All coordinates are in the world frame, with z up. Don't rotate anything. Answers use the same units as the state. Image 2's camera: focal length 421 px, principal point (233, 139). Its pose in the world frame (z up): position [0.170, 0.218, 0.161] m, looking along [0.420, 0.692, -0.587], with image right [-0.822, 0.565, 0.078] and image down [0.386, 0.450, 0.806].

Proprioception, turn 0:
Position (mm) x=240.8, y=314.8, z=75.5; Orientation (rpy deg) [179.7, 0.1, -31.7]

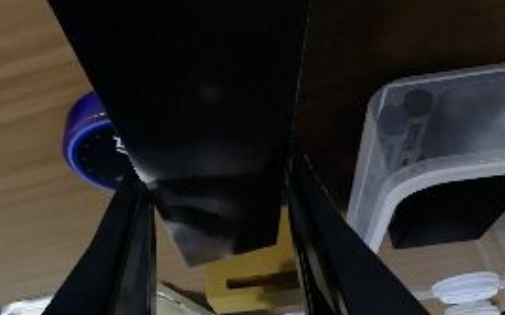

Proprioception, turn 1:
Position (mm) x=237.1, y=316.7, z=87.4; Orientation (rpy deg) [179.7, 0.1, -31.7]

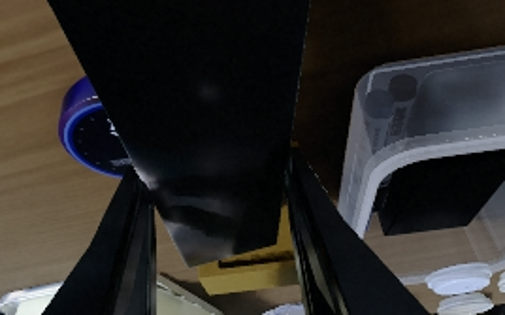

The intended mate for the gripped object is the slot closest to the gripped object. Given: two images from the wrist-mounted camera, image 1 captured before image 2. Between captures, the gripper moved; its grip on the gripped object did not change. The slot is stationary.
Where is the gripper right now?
x=237.1, y=316.7, z=87.4
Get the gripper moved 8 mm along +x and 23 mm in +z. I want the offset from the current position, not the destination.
x=8.0, y=0.0, z=23.0
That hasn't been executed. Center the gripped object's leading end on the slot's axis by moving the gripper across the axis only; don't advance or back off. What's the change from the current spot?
x=-11.5, y=5.7, z=-4.4
